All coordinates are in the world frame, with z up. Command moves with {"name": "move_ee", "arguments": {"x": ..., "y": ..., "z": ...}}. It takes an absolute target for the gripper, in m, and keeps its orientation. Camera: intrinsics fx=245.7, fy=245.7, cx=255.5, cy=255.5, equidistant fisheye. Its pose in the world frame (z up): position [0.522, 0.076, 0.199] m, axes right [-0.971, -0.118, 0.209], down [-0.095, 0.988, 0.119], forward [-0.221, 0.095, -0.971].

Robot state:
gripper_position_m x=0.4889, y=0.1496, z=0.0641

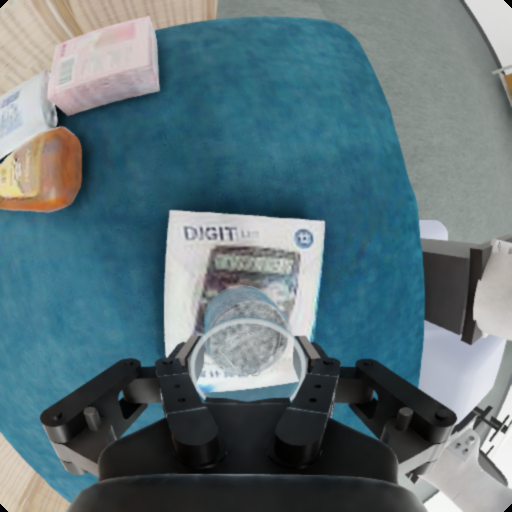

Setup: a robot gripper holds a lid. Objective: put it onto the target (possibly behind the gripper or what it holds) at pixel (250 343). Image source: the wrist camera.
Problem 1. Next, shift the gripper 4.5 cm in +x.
{"name": "move_ee", "arguments": {"x": 0.5339, "y": 0.1496, "z": 0.0641}}
